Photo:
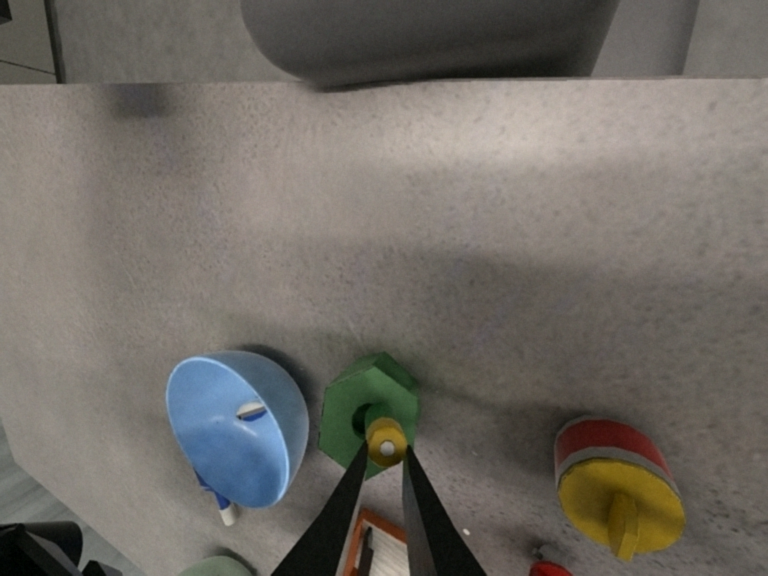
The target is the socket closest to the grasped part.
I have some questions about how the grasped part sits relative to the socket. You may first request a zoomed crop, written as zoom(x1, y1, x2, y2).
zoom(330, 360, 430, 460)
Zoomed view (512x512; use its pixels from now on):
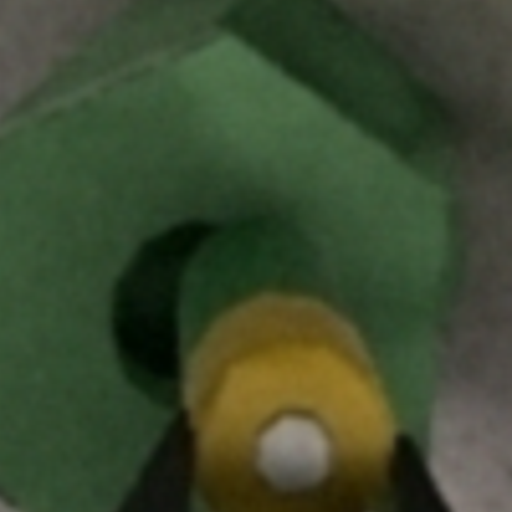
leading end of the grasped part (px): [257, 296]
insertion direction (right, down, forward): [-0.13, 0.22, 0.97]
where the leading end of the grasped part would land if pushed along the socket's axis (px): [252, 289]
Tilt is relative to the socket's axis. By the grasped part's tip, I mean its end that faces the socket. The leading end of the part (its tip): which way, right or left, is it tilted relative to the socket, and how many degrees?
Right, 3.2°
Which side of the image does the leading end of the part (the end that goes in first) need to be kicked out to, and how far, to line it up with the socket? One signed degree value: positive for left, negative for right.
3.2°
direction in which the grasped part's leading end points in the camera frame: [-0.07, 0.12, 0.99]
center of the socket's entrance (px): [200, 317]
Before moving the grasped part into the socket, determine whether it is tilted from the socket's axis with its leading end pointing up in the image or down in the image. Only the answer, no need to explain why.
up
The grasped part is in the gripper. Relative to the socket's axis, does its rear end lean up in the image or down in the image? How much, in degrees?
5.8° down
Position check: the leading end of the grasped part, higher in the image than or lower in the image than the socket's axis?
higher
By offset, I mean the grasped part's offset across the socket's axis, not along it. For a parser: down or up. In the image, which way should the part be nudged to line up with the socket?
down
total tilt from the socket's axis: 6.6°
